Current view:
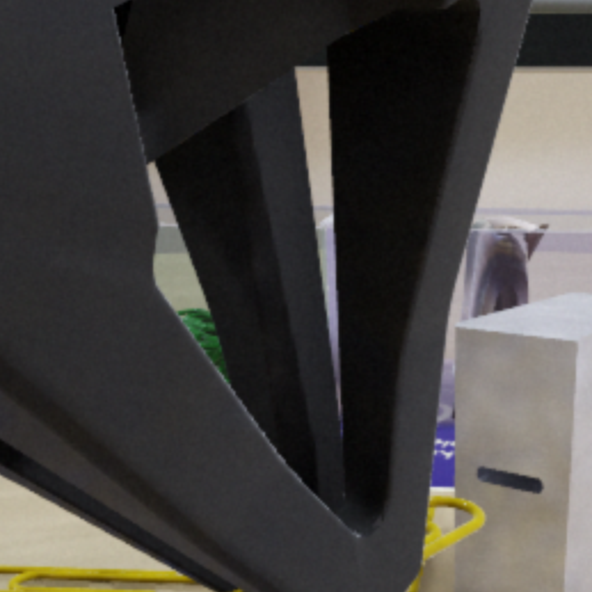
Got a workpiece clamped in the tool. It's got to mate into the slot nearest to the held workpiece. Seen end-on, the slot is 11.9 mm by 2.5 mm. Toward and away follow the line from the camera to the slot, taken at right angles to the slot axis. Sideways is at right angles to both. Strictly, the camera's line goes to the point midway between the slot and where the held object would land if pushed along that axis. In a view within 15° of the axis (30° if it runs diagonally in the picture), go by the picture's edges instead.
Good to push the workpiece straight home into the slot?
No. Turn the workpiece 5° counterclockwise, as seen from its back end. Then push it straight in.
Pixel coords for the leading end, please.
x=467, y=503
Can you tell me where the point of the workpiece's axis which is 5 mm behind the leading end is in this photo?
x=447, y=514
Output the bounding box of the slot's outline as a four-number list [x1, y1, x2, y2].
[476, 467, 543, 493]
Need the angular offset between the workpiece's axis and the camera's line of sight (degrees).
37°
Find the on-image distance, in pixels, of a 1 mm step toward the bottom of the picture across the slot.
6.5
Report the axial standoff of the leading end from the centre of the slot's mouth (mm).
12.5 mm
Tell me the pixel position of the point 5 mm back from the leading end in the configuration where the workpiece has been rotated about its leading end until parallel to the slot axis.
x=447, y=514
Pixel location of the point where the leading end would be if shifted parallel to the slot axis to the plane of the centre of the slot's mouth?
x=511, y=479
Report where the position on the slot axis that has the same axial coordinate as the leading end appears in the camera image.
x=465, y=504
